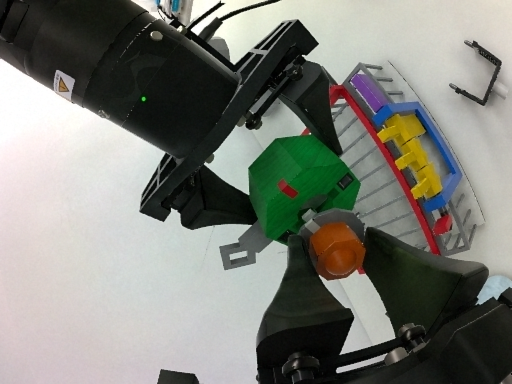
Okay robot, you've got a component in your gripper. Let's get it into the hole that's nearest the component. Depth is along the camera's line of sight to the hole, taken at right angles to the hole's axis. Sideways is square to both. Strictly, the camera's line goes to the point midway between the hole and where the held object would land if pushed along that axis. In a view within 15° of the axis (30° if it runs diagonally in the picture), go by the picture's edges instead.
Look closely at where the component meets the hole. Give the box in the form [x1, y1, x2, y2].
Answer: [260, 160, 400, 300]
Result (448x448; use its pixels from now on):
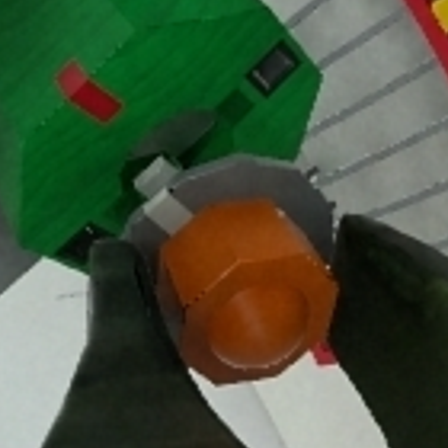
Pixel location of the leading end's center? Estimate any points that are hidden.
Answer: (204, 217)
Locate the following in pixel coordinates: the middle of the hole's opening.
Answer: (178, 160)
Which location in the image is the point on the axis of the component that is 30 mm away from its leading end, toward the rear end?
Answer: (256, 316)
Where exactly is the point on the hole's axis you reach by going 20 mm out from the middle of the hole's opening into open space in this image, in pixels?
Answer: (229, 230)
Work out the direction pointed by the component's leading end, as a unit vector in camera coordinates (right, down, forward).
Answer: [-0.03, -0.40, 0.92]
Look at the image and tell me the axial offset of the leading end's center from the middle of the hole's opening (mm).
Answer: 12.4 mm
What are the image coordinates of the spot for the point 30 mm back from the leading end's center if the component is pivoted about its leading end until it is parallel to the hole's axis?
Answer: (286, 337)
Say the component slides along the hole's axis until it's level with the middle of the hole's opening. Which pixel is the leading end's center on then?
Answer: (175, 174)
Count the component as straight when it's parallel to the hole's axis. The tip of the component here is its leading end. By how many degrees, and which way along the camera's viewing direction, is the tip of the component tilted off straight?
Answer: 20° away from the camera
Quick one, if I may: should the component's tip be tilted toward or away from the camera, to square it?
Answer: Toward
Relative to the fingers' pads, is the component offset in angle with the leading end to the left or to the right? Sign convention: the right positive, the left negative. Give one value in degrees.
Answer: 1
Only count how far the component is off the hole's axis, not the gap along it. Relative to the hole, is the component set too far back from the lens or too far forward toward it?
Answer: Too far back from the lens, 3.3 mm.
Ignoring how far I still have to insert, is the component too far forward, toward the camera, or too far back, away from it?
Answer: It's too far back.
